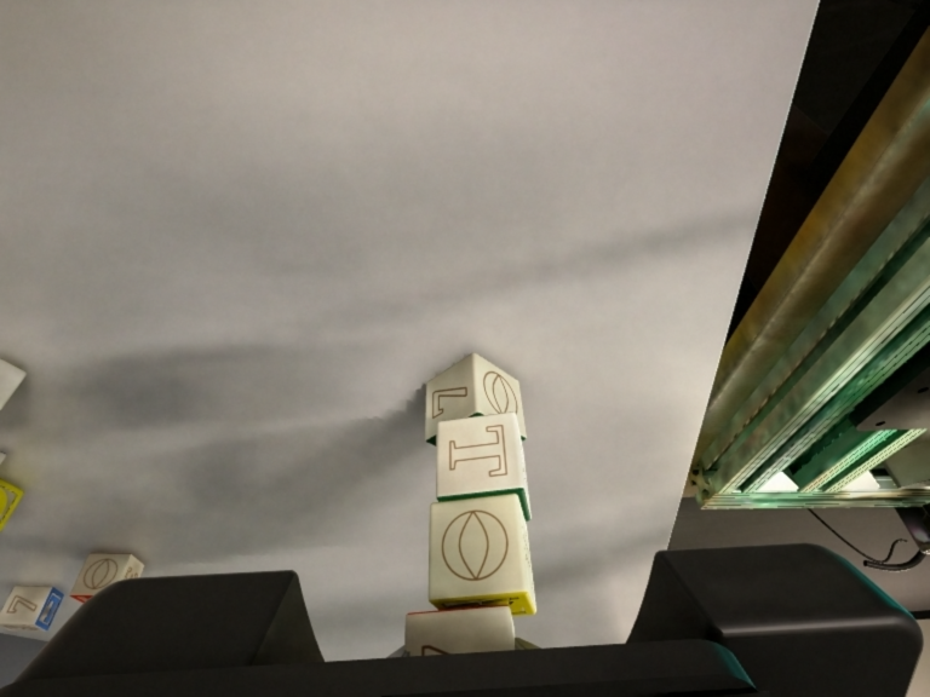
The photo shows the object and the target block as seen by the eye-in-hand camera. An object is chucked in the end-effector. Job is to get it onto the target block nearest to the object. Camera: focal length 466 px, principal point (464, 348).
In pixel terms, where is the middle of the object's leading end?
(463, 618)

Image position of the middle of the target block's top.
(485, 609)

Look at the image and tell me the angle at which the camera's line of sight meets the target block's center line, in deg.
78.6

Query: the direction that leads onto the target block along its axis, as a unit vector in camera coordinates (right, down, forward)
[-0.04, -0.76, 0.65]

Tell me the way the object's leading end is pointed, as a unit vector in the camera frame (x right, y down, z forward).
[-0.06, -0.76, 0.65]

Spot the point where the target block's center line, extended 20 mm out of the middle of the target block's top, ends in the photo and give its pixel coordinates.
(490, 688)

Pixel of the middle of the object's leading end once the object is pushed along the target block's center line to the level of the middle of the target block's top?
(462, 610)

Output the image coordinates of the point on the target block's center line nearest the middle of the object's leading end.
(486, 617)

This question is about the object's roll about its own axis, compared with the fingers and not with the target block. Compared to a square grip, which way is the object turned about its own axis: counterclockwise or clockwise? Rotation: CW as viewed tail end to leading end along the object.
counterclockwise

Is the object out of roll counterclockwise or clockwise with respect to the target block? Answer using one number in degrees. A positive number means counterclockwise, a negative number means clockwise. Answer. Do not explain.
-4.6

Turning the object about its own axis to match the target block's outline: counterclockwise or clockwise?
counterclockwise
